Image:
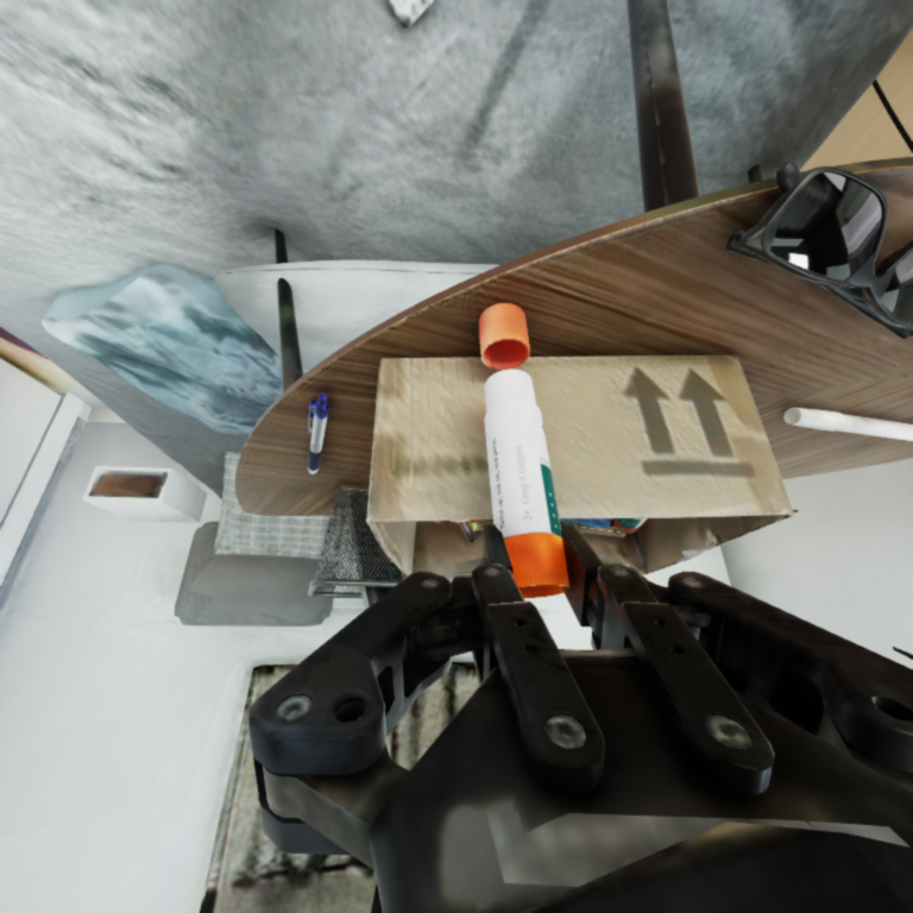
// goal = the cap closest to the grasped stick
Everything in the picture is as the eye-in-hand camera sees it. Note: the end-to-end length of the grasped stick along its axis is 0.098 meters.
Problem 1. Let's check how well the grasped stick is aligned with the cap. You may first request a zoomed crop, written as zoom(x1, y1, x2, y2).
zoom(320, 270, 650, 600)
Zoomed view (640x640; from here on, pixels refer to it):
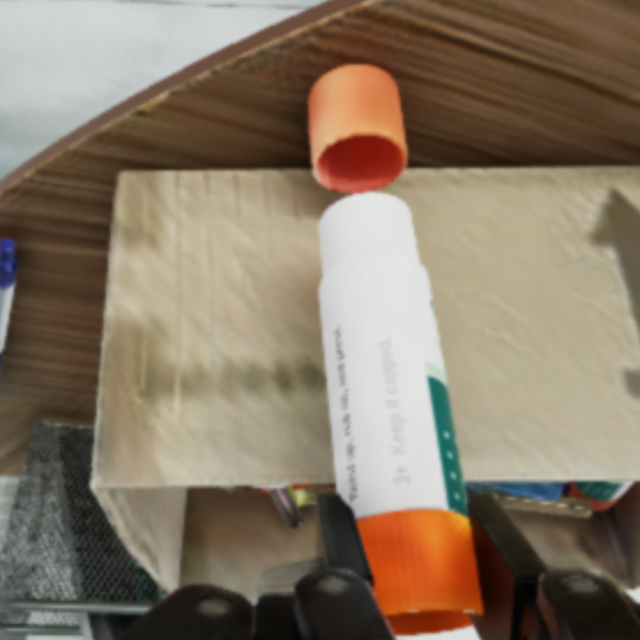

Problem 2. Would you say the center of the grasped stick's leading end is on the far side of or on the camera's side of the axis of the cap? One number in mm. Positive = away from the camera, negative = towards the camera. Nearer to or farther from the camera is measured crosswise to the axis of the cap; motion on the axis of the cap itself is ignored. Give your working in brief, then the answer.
Leading end at [364, 223], cap at [359, 164]
Gap along the axis ≈ 24.7 mm
Pushed straight in, it lands at [357, 147]
Its miss has a component of 17.9 px towards the camera
Scale that way ≈ 2.4 px/mm
Offset = 17.9 / 2.4 = 7.5 mm
=> -7.5

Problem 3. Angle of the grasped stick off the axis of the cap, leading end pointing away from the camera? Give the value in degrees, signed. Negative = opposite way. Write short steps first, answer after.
Leading end at [364, 223]
50 mm back along its center line: [388, 399]
If it were straight, that would be at [383, 405]
The difference has a component of 5.5 px towards the camera
At about 1.64 px/mm, that's 5.5 / 1.64 = 3.4 mm
Its back end leans asin(3.4 / 50) = 4° that way, so its leading end points away from the camera
=> +4

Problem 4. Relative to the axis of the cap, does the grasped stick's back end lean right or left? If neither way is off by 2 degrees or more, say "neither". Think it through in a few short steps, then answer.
Leading end at [364, 223]
50 mm back along its center line: [388, 399]
If it were straight, that would be at [383, 405]
The difference has a component of 5.6 px right
At about 4.49 px/mm, that's 5.6 / 4.49 = 1.2 mm
Its back end leans asin(1.2 / 50) = 1° that way, so its leading end points left
=> neither

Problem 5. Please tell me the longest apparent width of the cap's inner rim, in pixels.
88 px

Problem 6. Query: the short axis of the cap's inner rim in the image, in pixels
56 px

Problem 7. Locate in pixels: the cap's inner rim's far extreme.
[362, 191]

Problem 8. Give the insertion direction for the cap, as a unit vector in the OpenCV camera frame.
[-0.03, -0.90, 0.43]

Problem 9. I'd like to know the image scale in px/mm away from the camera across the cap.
2.3

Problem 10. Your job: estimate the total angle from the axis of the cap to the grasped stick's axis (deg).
4 degrees
